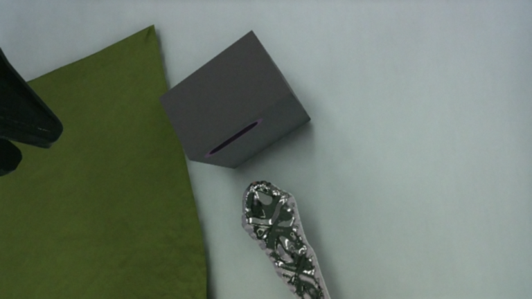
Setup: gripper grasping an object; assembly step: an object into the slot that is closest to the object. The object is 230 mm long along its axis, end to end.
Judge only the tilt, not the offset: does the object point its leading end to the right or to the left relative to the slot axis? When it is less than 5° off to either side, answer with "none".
none
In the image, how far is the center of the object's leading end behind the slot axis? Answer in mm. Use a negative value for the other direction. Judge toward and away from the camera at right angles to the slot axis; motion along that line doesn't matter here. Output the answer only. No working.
0
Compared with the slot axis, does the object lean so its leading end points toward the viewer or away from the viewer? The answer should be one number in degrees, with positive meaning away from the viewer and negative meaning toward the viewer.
-1
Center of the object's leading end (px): (251, 183)
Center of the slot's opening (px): (233, 138)
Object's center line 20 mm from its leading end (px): (274, 224)
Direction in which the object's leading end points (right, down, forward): [-0.49, -0.84, 0.24]
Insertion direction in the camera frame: [-0.48, -0.84, 0.26]
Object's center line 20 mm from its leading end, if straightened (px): (274, 224)
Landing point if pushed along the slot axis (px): (228, 141)
